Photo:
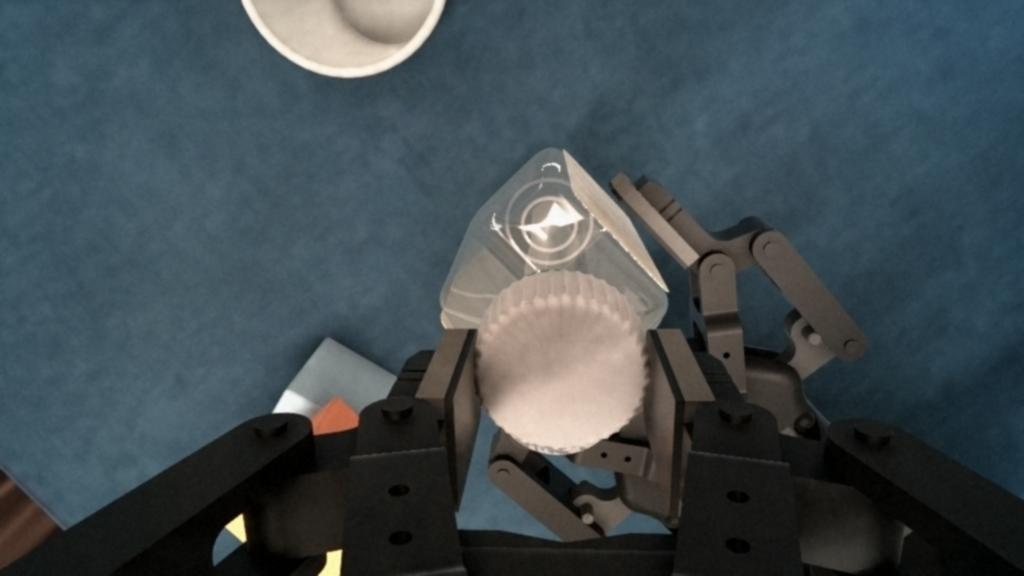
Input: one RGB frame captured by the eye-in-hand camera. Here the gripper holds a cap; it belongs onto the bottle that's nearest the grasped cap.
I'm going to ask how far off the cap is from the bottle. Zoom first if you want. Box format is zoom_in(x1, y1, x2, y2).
zoom_in(330, 86, 820, 576)
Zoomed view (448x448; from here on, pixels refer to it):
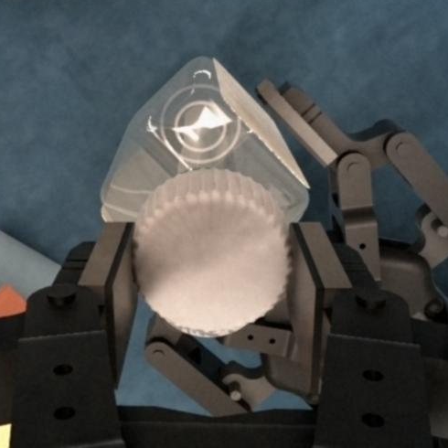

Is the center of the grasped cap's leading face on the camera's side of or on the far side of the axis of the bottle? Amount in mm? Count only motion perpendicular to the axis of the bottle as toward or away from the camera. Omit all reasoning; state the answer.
18 mm to the camera's side

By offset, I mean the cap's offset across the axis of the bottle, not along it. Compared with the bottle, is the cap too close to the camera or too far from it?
Too close

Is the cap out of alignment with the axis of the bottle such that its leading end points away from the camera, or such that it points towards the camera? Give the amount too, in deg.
5.8° towards

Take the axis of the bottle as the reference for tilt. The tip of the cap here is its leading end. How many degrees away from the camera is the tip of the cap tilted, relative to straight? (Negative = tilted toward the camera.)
-5.8°

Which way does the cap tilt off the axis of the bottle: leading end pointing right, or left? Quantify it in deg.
1.2° right

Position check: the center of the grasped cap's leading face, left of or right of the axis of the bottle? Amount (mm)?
1 mm right

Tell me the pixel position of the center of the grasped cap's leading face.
[210, 237]

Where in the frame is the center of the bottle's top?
[208, 286]

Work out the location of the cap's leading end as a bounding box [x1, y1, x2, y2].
[134, 166, 287, 302]

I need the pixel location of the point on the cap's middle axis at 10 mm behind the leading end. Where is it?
[210, 258]

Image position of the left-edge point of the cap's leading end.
[134, 240]

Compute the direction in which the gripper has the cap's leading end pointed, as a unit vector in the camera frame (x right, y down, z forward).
[0.05, -0.40, 0.92]

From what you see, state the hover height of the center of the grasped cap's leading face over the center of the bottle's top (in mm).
10

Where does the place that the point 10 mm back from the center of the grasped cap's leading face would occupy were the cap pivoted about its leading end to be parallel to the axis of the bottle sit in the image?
[211, 254]

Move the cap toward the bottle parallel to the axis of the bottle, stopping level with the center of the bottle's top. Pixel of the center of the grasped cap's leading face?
[209, 223]

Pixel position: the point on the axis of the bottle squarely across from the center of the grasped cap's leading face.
[209, 303]
